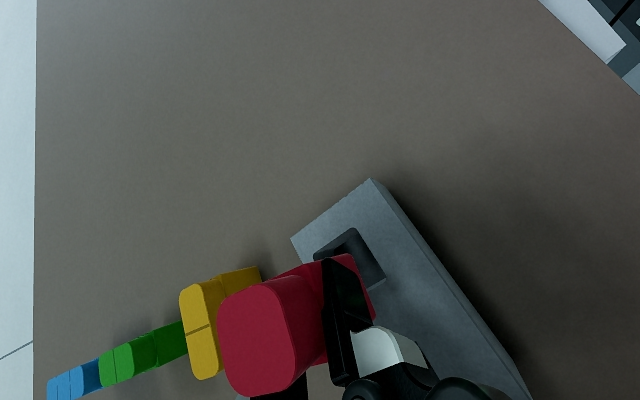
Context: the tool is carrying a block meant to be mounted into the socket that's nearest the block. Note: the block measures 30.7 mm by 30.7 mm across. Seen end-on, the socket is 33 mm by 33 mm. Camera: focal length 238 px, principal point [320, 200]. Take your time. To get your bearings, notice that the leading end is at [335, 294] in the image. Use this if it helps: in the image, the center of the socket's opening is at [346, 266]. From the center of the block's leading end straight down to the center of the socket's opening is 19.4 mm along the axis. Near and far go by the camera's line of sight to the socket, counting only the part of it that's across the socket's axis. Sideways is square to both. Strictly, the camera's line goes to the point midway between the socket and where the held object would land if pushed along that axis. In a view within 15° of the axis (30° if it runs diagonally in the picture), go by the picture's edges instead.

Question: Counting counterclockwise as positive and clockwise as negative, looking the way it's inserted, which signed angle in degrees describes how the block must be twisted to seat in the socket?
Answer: 9°
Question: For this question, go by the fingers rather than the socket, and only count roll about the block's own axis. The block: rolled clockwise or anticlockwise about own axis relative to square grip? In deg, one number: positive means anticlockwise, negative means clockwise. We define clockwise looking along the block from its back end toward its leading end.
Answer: -8
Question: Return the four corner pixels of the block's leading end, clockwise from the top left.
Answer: [300, 273], [350, 251], [378, 319], [321, 335]
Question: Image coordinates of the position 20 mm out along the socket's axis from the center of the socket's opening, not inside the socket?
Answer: [331, 272]
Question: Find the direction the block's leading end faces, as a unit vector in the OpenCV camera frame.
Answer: [0.47, 0.12, 0.87]
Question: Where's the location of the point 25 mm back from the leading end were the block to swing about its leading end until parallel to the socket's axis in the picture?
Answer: [309, 310]
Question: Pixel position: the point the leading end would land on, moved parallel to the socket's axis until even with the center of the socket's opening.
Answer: [350, 285]
